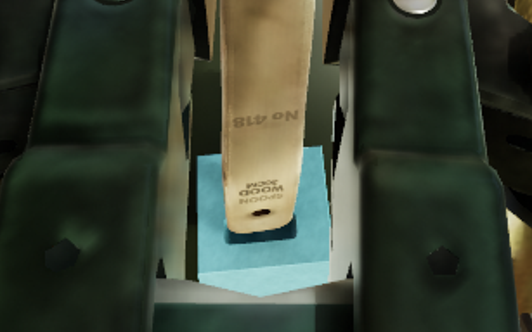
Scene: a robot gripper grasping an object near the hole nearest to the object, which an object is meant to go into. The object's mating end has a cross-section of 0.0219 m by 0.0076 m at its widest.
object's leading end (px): [258, 222]
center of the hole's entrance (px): [260, 228]
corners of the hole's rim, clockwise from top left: [223, 217], [295, 210], [297, 238], [224, 245]
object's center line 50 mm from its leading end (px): [260, 168]
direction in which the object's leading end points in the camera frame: [-0.11, 0.50, 0.86]
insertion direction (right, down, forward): [-0.05, 0.61, 0.79]
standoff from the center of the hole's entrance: 4.2 mm
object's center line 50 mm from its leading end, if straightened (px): [251, 147]
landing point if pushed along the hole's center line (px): [259, 227]
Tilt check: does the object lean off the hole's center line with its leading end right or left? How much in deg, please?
left, 2°
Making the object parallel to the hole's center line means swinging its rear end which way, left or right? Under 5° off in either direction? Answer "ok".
ok
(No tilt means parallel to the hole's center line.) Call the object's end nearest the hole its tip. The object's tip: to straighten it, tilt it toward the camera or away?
Toward, by 8°.
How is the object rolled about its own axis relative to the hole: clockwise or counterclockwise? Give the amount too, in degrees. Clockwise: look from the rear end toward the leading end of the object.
counterclockwise, 4°
